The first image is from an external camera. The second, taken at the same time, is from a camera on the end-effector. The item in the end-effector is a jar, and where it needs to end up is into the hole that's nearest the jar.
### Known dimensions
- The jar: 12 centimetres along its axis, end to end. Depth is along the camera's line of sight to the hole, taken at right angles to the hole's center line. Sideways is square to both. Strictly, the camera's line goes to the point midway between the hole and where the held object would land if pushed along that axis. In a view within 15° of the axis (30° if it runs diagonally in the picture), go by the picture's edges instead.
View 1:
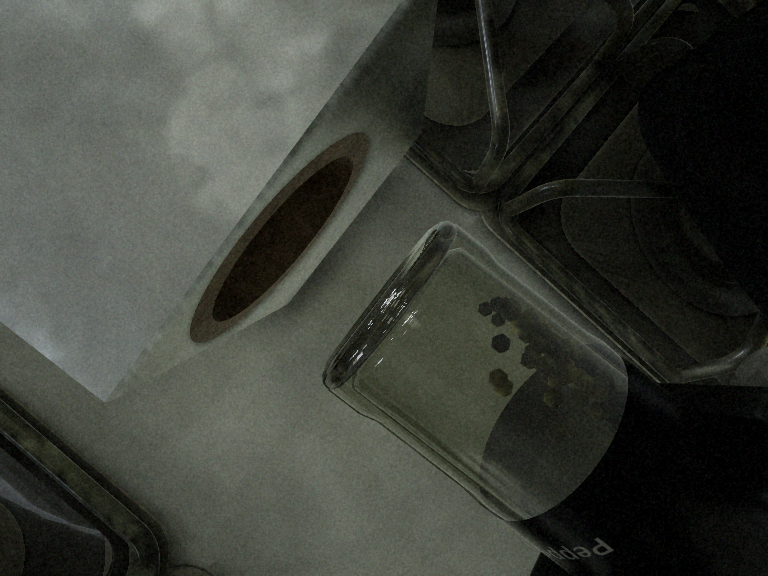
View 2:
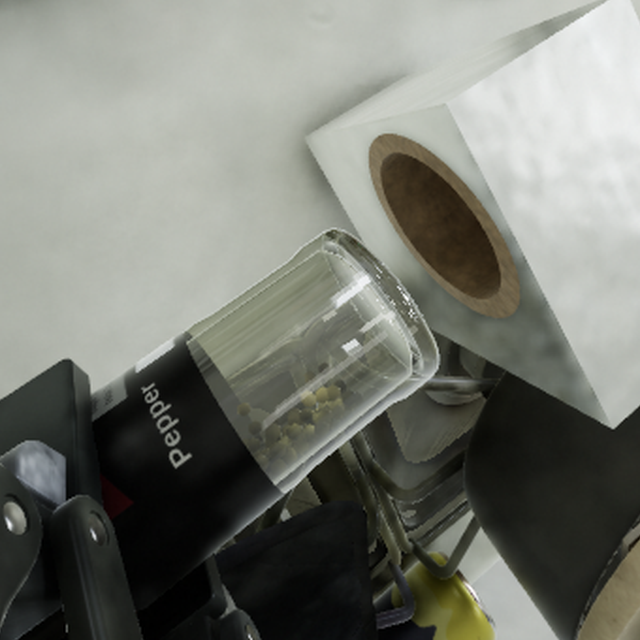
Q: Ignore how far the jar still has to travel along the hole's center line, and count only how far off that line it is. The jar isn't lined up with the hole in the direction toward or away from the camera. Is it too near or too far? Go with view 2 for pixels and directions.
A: Too near
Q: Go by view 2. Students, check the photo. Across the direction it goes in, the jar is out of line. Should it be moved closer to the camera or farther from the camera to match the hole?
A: Farther
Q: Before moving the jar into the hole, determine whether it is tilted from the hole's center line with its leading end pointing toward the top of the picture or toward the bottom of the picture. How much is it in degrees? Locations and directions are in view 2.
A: Up, 1 degree
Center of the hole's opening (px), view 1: x=288, y=241
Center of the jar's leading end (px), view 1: x=378, y=295
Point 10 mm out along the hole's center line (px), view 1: x=323, y=268
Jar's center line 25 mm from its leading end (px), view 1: x=471, y=367
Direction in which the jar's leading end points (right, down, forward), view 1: [-0.79, -0.61, -0.02]
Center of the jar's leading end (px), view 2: x=385, y=294
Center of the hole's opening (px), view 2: x=434, y=226
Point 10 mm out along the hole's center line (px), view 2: x=405, y=247
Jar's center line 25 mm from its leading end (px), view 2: x=303, y=355
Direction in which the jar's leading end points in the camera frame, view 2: [0.81, -0.54, 0.24]
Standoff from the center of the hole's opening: 23.3 mm
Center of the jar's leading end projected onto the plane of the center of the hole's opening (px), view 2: x=456, y=243
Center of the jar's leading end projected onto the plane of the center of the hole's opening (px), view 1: x=291, y=225
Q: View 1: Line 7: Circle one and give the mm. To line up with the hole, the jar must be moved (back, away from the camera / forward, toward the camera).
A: Back, away from the camera, 7.9 mm
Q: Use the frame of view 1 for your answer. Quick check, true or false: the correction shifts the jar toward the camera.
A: False
